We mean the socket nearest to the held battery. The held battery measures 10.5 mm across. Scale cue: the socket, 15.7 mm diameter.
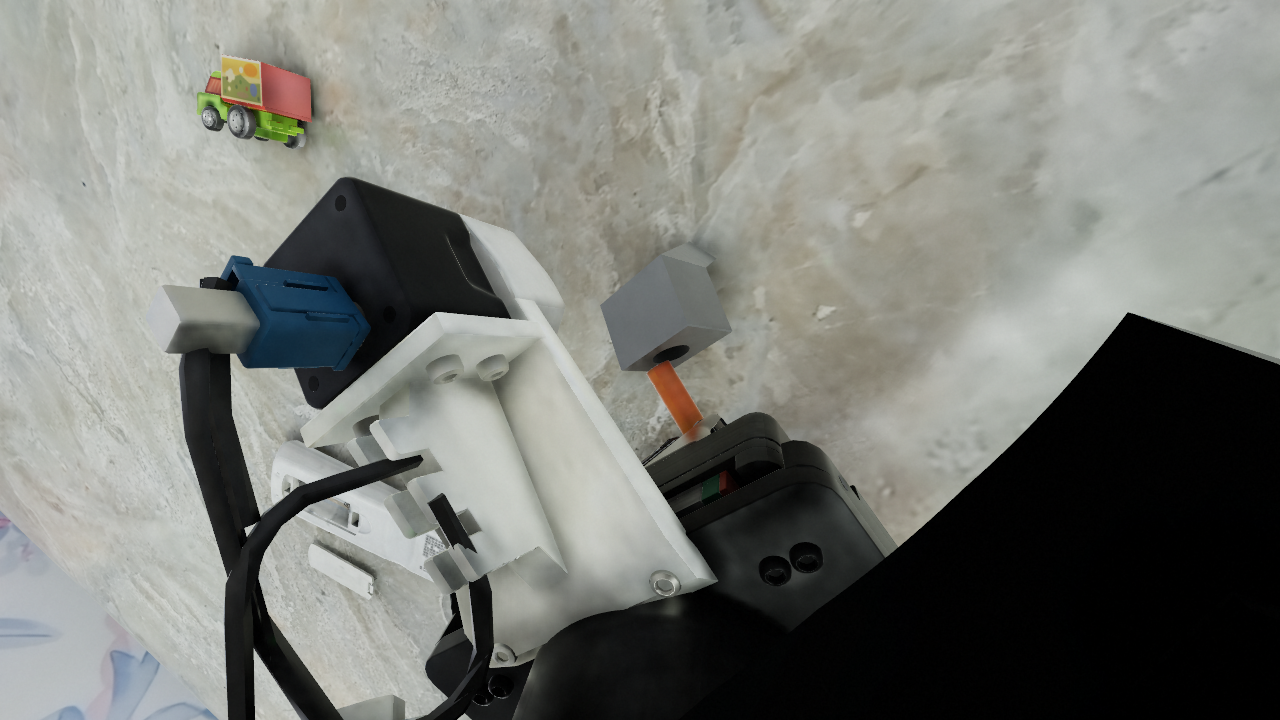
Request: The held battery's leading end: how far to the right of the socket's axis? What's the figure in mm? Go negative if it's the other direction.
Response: -6.9
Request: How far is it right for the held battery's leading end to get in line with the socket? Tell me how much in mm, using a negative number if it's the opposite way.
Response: +6.9
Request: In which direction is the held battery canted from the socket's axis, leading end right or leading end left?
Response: left
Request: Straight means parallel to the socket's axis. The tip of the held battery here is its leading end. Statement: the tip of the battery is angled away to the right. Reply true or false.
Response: false
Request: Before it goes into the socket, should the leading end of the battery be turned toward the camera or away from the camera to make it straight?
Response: away
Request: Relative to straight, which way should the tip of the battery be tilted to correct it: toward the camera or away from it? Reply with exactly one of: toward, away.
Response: away
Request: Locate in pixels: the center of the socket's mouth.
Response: x=671, y=354
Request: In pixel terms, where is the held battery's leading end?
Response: x=656, y=365
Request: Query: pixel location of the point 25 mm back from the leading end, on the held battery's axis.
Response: x=689, y=420
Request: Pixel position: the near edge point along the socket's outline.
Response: x=669, y=348
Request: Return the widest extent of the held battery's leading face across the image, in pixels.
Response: 26 px
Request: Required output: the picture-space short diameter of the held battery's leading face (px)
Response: 2 px
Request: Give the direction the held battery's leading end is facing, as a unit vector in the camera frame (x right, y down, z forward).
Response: [-0.51, -0.85, 0.10]
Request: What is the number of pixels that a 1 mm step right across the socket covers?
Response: 2.5
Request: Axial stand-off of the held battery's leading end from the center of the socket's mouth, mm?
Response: 2.5 mm
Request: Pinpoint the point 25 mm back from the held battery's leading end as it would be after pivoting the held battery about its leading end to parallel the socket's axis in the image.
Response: x=677, y=424
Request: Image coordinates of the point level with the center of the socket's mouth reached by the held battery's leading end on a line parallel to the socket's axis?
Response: x=654, y=360
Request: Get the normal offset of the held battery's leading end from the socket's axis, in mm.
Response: 6.9 mm
